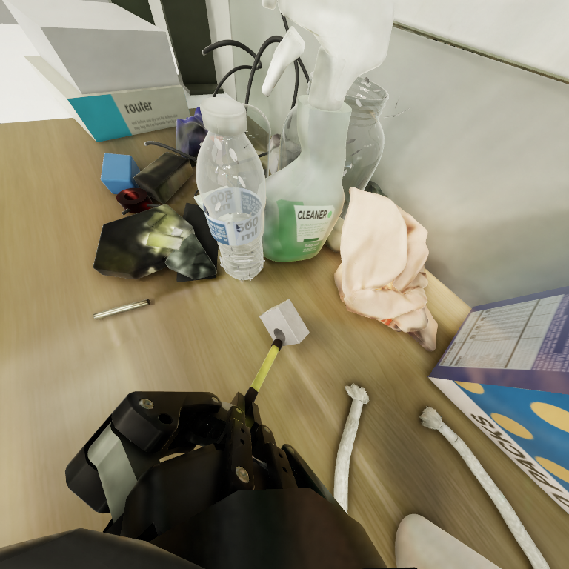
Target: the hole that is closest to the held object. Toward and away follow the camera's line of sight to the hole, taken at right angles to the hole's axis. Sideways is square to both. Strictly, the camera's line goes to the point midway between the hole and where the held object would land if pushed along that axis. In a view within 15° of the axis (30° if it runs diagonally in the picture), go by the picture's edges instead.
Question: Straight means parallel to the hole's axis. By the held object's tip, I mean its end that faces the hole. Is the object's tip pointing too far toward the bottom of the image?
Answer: No
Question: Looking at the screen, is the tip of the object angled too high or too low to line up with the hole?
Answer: Too high
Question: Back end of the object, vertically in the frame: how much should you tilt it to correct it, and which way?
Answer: 15.0°, up
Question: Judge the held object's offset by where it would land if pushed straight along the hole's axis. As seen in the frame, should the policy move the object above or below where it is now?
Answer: Above
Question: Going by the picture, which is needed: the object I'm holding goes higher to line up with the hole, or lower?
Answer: higher
